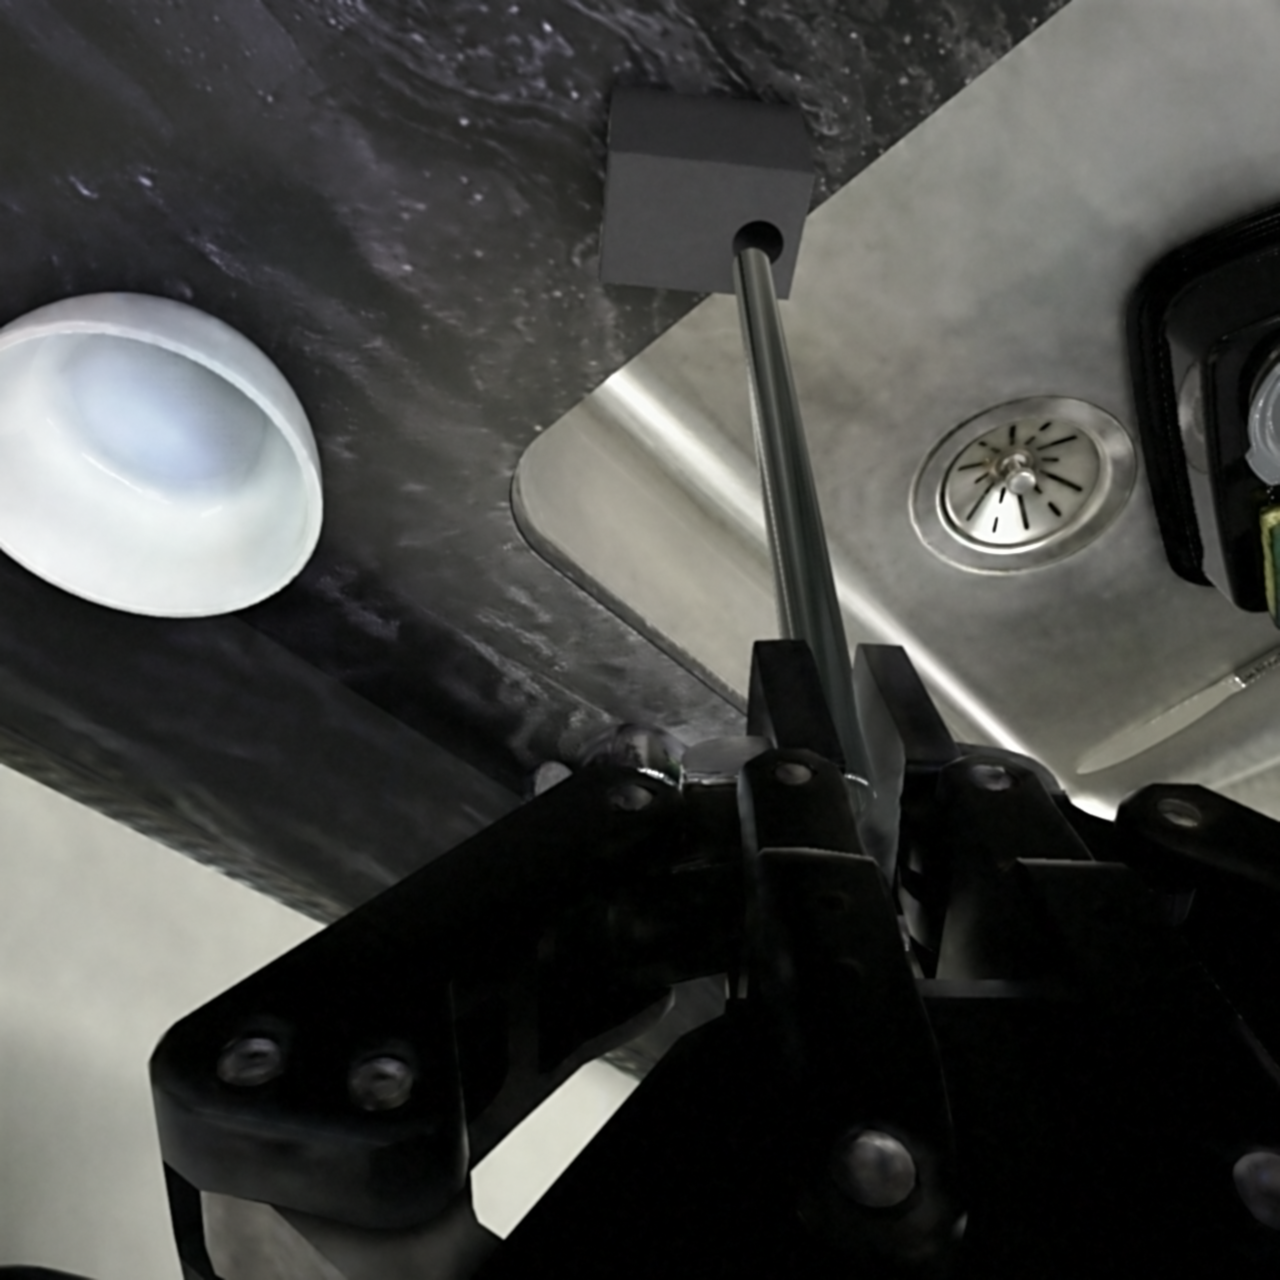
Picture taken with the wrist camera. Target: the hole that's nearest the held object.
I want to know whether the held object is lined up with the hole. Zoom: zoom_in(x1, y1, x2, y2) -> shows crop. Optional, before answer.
zoom_in(660, 200, 840, 380)
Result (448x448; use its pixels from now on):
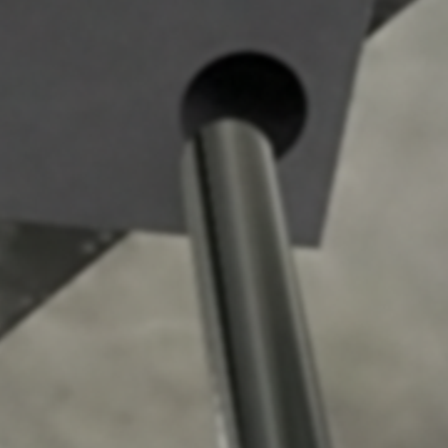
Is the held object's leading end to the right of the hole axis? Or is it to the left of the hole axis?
Left
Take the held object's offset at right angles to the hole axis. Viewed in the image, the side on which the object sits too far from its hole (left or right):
Left
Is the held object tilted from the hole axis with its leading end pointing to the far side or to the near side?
Far side
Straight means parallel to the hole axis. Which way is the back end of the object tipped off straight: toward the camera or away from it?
The back end is tipped toward the camera.
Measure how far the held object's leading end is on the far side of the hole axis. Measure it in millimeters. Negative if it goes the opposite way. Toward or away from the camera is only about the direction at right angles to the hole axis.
3
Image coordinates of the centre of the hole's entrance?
(243, 112)
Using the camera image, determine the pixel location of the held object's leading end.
(226, 166)
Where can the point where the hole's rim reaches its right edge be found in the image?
(307, 100)
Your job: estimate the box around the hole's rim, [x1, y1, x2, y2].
[179, 50, 307, 172]
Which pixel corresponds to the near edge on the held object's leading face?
(220, 120)
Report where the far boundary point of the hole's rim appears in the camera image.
(251, 171)
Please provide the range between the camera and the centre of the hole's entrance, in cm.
35.0 cm
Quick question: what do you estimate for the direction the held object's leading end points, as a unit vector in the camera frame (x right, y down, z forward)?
[0.02, -0.59, 0.81]
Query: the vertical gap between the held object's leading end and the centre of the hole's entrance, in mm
6 mm
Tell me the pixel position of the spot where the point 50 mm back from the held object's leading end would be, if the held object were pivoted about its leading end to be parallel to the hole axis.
(258, 406)
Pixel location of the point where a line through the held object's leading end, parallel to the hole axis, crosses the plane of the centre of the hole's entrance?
(223, 139)
